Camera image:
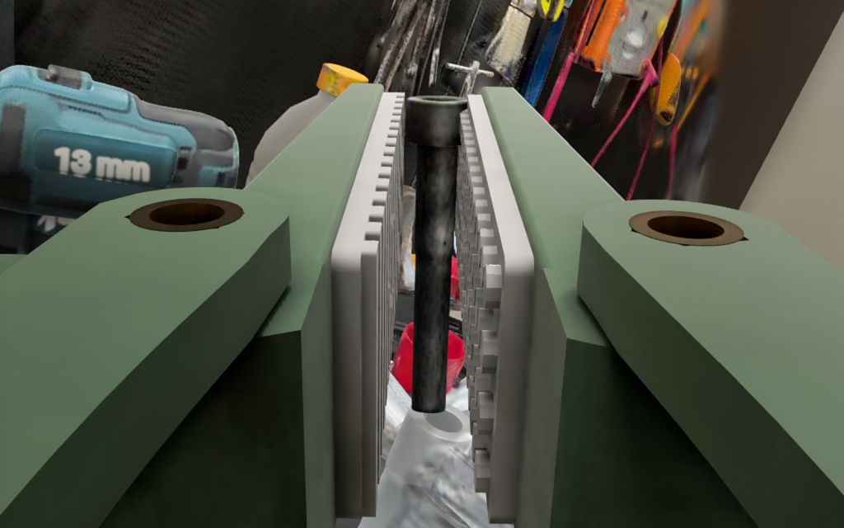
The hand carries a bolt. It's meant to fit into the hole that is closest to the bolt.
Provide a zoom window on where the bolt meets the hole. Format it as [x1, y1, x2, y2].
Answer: [310, 240, 560, 490]
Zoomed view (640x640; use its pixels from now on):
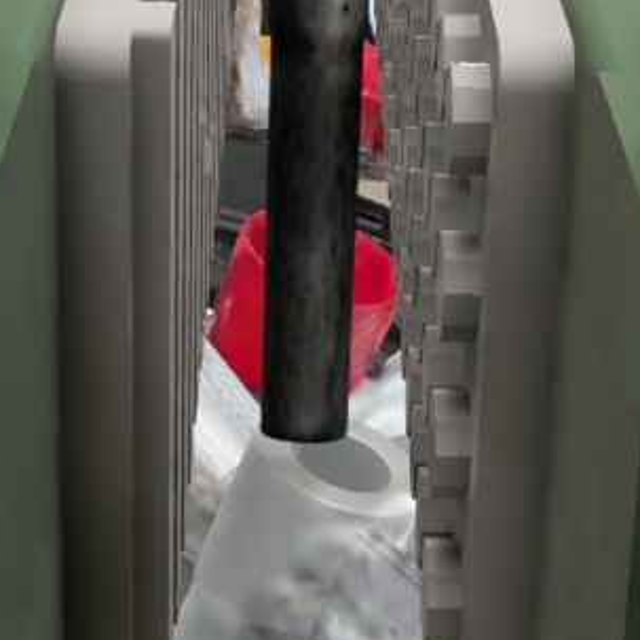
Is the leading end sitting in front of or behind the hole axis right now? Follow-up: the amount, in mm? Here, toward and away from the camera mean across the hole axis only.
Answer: 3 mm in front
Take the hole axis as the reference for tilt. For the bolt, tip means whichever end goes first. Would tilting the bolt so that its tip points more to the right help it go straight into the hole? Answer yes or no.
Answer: no
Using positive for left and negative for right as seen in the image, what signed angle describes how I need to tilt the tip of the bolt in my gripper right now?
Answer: 18.3°
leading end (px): (303, 436)
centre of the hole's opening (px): (342, 458)
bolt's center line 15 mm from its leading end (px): (311, 214)
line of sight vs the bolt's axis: 59.9°
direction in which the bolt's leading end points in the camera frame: [-0.03, 0.94, 0.35]
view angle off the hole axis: 60.8°
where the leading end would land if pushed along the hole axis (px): (291, 465)
